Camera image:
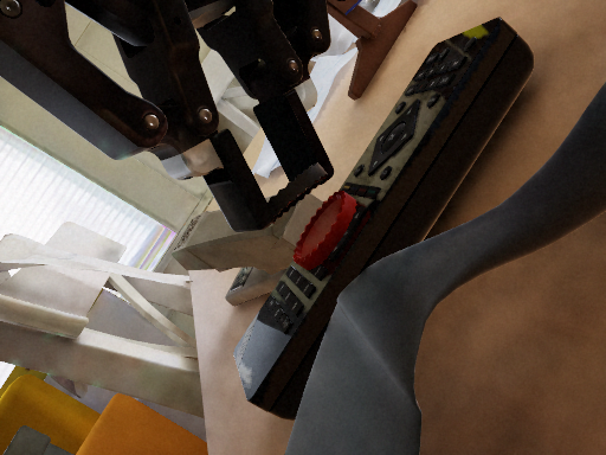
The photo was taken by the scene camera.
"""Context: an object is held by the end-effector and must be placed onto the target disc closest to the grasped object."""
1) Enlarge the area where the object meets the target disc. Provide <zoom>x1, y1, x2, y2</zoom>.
<zoom>200, 140, 390, 330</zoom>
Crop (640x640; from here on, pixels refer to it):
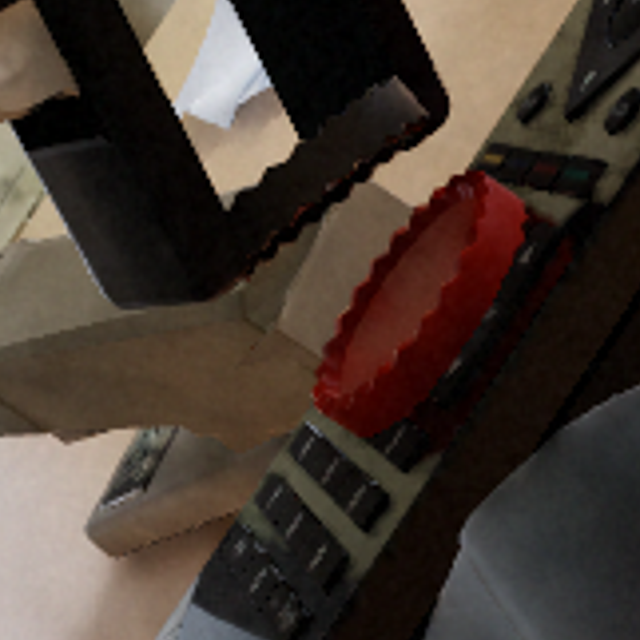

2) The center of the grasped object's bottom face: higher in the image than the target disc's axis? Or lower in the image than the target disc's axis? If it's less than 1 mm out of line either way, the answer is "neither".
Higher

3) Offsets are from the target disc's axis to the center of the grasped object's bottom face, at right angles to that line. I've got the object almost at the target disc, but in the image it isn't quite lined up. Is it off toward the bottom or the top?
top

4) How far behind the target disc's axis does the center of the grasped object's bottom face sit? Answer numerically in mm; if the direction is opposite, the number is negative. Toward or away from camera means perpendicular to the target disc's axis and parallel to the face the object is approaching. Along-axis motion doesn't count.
3

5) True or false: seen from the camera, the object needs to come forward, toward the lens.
True

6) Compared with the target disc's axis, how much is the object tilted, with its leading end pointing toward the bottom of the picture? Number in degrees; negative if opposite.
17

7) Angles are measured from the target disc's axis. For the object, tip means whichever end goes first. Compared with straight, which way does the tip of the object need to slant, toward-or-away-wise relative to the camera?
Away from the camera

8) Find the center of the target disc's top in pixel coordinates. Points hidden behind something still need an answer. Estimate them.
(394, 288)

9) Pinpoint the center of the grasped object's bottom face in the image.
(320, 213)

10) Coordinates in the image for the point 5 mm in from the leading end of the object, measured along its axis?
(292, 179)

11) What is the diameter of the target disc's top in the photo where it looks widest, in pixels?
288

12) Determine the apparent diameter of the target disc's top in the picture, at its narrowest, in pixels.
76

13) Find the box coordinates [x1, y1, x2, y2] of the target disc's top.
[310, 166, 484, 411]

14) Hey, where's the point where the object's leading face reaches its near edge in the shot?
(322, 198)

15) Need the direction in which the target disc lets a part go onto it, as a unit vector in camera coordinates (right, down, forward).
[0.81, 0.54, 0.25]

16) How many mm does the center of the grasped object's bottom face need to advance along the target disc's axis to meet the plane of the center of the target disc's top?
11 mm

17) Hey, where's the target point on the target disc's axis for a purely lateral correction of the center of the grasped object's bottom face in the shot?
(313, 233)

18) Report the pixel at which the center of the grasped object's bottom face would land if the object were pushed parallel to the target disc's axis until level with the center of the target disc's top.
(401, 267)

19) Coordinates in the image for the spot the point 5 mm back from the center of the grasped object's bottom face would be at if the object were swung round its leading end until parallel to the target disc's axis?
(284, 188)
